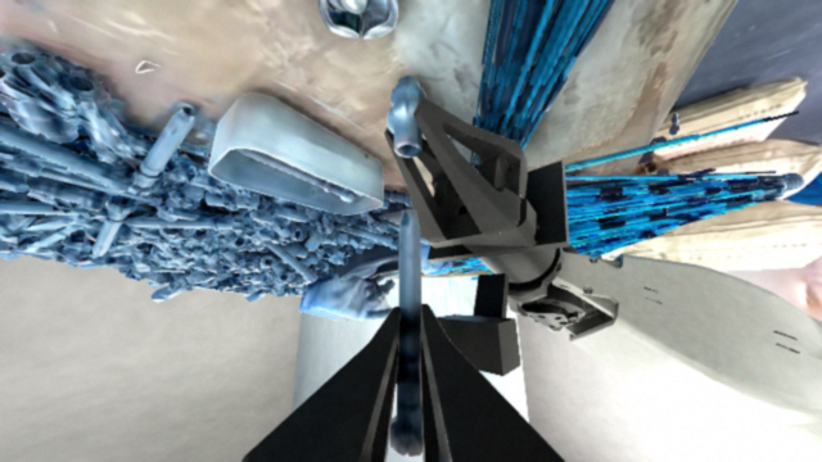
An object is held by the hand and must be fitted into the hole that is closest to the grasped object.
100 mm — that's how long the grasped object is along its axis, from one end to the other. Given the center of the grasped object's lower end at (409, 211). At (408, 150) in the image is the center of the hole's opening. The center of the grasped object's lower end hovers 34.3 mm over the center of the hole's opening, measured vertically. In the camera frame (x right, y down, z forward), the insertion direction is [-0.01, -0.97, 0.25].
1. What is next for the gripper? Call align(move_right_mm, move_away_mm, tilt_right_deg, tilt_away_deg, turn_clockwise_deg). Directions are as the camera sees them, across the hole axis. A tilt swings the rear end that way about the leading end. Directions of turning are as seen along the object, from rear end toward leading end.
align(-0.4, 0.4, 0, -2, 0)
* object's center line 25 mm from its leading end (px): (410, 261)
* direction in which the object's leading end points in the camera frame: [-0.01, -0.98, 0.22]
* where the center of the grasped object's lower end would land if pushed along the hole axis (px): (408, 150)
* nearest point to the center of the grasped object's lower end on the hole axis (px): (408, 211)
